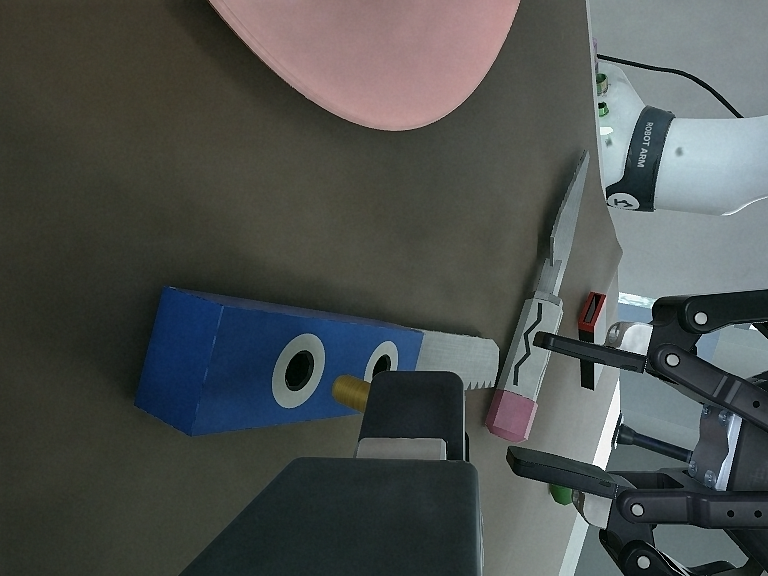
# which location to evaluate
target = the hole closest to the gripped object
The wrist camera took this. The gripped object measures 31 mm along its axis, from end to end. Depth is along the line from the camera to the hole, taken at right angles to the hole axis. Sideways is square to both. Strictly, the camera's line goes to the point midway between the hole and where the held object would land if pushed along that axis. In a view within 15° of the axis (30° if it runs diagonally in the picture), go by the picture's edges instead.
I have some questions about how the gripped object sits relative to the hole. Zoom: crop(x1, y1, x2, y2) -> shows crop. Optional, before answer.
crop(250, 310, 360, 420)
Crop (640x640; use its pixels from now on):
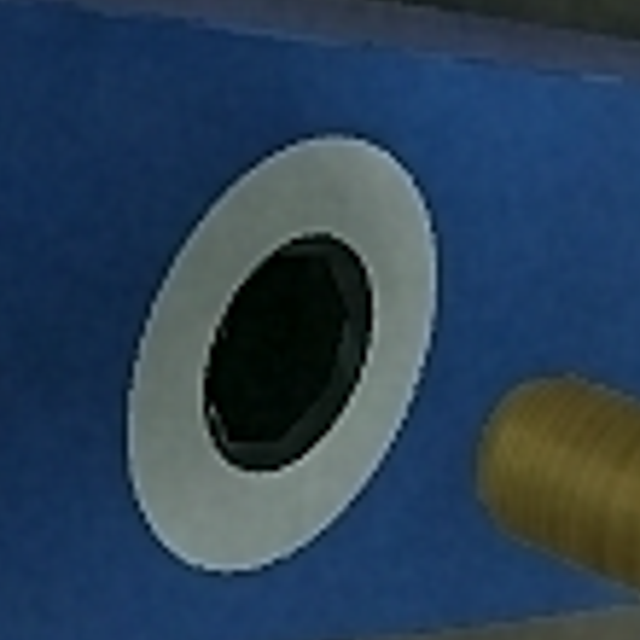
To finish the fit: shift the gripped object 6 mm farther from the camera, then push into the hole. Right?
No. That move goes the wrong way. Shift the gripped object 6 mm closer to the camera. Then guide it straight in.
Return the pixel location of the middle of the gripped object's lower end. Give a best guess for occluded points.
x=513, y=443
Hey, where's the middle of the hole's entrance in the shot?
x=291, y=352
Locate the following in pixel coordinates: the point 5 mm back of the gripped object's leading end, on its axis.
x=596, y=478
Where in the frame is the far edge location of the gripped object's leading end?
x=553, y=458
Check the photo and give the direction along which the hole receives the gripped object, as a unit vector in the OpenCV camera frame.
[-0.83, -0.20, 0.52]
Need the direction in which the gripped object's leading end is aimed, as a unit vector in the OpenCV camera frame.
[-0.82, -0.22, 0.53]
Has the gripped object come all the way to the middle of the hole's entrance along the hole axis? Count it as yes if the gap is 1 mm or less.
No
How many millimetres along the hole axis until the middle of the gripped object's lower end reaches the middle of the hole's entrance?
9 mm
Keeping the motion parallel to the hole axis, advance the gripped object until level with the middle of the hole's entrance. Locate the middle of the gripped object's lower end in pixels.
x=363, y=385
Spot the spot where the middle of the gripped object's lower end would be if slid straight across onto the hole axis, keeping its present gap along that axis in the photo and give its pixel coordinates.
x=444, y=411
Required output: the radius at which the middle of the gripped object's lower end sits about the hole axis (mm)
6 mm
